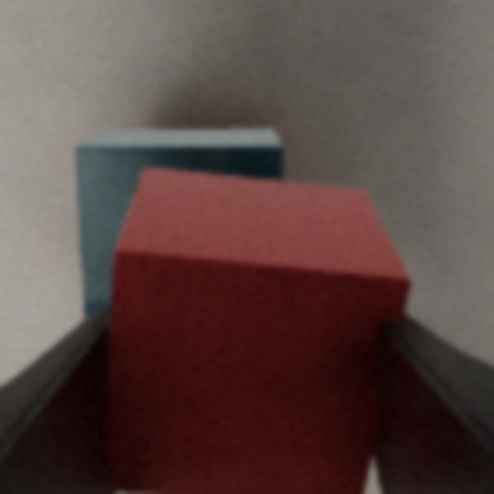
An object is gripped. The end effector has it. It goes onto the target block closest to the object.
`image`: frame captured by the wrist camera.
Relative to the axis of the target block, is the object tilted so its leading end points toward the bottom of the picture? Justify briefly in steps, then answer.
Leading end at (241, 279)
30 mm back along its center line: (245, 358)
If it were straight, that would be at (244, 331)
The difference has a component of 27.9 px toward the bottom of the picture
At about 6.18 px/mm, that's 27.9 / 6.18 = 4.5 mm
Its tail end leans asin(4.5 / 30) = 9° that way, so its leading end points toward the top of the picture
Final answer: No
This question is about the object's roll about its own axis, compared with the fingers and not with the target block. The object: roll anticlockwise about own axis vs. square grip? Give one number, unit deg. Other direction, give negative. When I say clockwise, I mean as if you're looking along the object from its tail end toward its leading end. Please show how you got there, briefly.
Across its leading end, its midline runs from (136, 269) to (346, 289)
Square in the fingers, that would run from (136, 286) to (347, 272)
So it's rolled about 10° clockwise
Final answer: -10
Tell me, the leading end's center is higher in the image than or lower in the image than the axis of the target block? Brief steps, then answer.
Leading end at (241, 279), target block at (180, 247)
Gap along the axis ≈ 9.2 mm
Pushed straight on, it lands at (241, 267)
Its miss has a component of 19.3 px toward the bottom of the picture
Scale that way ≈ 4.9 px/mm
Offset = 19.3 / 4.9 = 3.9 mm
Final answer: Lower
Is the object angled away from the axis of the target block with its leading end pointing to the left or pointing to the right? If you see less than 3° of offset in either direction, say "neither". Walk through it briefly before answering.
Leading end at (241, 279)
30 mm back along its center line: (245, 358)
If it were straight, that would be at (244, 331)
The difference has a component of 0.6 px to the right
At about 6.56 px/mm, that's 0.6 / 6.56 = 0.1 mm
Its tail end leans asin(0.1 / 30) = 0° that way
Final answer: neither
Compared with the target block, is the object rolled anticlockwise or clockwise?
Clockwise
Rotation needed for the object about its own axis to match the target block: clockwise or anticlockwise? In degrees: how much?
Anticlockwise, 6°
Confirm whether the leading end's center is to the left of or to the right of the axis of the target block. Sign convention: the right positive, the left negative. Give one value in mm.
11.9
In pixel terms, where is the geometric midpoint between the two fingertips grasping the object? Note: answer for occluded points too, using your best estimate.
(229, 314)
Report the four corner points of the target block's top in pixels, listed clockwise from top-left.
(73, 145), (284, 144), (281, 343), (84, 343)
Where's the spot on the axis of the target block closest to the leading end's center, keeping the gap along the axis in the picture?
(178, 258)
